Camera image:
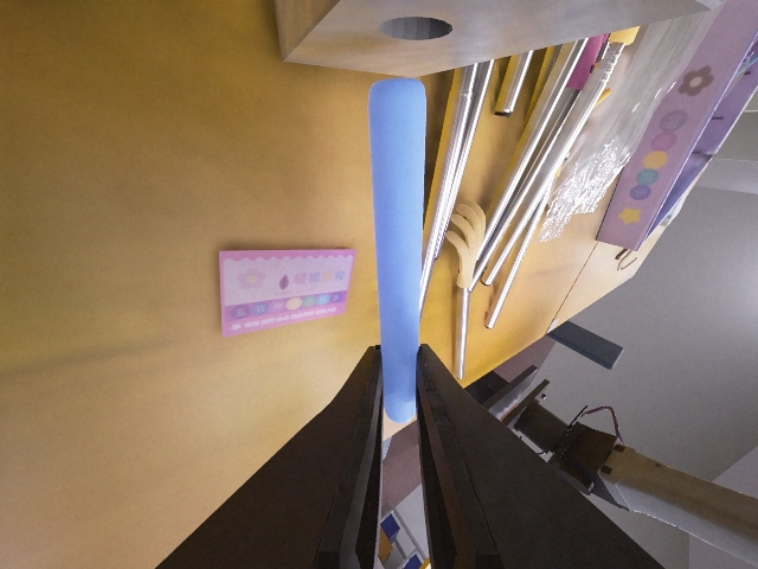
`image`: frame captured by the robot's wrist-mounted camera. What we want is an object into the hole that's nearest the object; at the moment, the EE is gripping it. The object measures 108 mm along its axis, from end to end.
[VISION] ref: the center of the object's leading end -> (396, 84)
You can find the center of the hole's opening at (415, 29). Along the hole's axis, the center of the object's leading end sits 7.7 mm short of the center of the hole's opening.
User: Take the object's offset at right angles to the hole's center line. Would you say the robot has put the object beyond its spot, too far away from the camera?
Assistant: Yes

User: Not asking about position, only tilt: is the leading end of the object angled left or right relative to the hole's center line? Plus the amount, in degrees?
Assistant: Left, 5 deg

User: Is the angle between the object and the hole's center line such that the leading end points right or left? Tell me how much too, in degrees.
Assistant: Left, 5 deg

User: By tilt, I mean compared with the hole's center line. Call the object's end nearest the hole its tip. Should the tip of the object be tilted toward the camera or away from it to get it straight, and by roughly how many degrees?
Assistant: Toward the camera, 4°

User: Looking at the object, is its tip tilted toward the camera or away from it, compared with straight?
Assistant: away
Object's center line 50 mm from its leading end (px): (398, 290)
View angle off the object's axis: 79 deg
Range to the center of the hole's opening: 6.7 cm
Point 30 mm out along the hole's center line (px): (402, 196)
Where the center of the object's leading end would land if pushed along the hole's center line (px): (399, 34)
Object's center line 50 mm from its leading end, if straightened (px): (385, 283)
